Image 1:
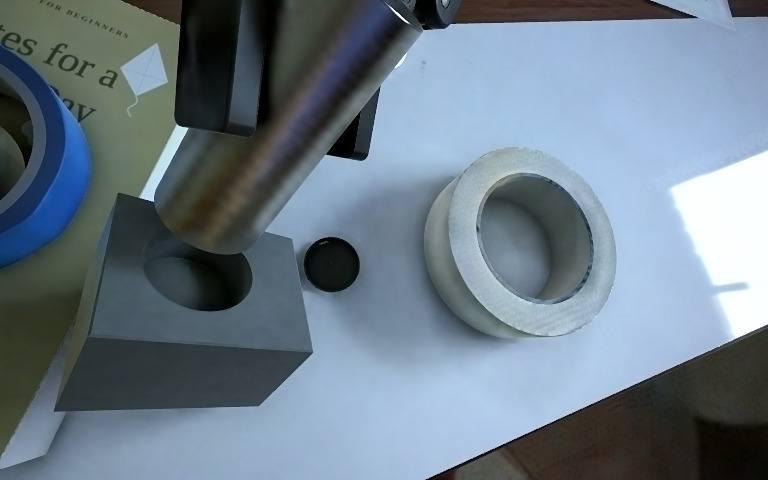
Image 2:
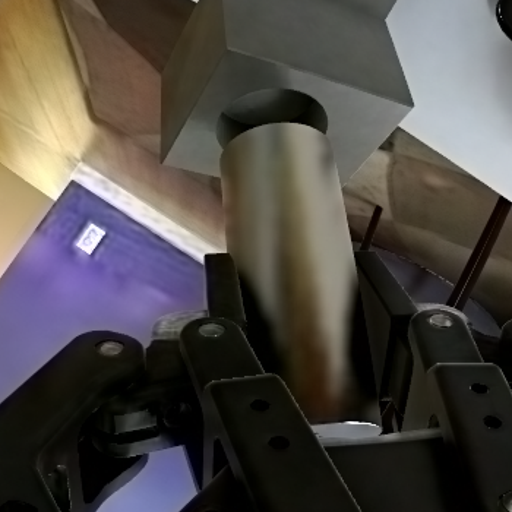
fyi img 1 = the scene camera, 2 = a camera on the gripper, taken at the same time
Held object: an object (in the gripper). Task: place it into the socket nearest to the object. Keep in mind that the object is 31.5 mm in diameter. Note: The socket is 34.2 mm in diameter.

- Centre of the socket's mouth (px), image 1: [201, 266]
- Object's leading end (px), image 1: [211, 212]
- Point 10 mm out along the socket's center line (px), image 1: [213, 246]
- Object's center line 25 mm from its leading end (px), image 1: [249, 154]
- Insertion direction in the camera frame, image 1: [-0.60, 0.64, 0.48]
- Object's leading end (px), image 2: [276, 159]
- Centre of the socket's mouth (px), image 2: [272, 128]
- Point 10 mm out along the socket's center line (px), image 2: [275, 154]
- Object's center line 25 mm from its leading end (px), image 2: [287, 237]
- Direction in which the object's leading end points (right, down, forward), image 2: [-0.04, -0.81, 0.58]
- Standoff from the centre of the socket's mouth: 17.8 mm
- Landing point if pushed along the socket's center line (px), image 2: [270, 112]
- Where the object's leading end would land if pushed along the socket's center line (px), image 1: [190, 249]
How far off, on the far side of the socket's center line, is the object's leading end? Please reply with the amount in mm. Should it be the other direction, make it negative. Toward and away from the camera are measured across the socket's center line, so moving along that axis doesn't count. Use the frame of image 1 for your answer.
+4.5
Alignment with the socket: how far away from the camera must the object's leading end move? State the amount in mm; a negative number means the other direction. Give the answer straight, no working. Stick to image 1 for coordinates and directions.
-4.5
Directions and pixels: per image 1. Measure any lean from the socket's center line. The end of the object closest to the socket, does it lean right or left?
It leans left.
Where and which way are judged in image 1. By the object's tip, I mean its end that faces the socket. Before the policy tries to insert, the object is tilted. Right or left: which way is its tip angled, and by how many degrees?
Left, 3 degrees
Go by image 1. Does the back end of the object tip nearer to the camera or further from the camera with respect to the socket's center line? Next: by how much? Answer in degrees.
Nearer, 1°
